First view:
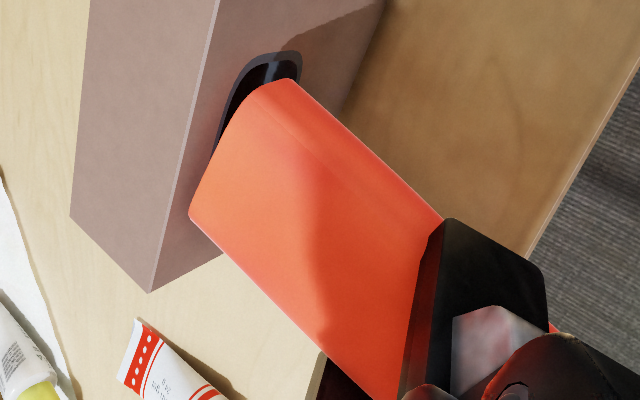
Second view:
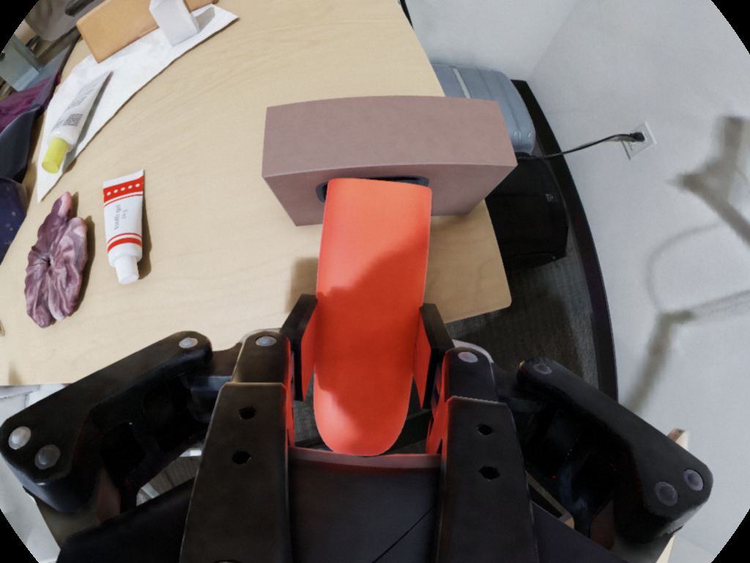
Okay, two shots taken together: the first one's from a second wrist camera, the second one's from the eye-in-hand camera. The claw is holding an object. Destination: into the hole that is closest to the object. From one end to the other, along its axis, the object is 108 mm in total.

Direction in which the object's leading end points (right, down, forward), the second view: [0.09, -1.00, 0.05]
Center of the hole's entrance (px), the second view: (372, 190)
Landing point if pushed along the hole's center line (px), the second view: (378, 181)
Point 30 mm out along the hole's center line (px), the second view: (379, 258)

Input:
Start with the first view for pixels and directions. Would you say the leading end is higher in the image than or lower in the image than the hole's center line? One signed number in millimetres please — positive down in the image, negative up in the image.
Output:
+3.4

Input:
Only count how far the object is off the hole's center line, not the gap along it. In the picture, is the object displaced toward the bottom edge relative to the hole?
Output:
Yes

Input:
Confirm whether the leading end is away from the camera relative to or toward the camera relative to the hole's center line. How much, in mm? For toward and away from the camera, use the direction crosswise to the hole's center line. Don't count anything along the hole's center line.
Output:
Toward, 8.2 mm

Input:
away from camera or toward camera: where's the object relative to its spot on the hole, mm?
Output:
toward camera, 8.2 mm
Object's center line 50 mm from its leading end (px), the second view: (368, 315)
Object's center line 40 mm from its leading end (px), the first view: (367, 275)
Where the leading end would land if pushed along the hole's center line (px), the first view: (226, 142)

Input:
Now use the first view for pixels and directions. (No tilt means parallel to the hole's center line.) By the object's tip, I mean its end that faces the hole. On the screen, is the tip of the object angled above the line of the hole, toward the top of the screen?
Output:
Yes

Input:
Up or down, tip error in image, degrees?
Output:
Up 5°
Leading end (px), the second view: (379, 188)
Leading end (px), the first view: (237, 151)

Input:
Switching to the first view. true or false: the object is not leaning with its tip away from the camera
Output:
true
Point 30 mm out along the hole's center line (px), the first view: (343, 214)
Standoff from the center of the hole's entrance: 3.5 mm
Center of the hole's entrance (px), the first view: (249, 142)

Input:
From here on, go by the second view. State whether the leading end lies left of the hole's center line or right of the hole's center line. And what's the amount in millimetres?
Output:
Right, 3.0 mm

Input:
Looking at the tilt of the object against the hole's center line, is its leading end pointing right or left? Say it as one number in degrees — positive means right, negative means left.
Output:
+10
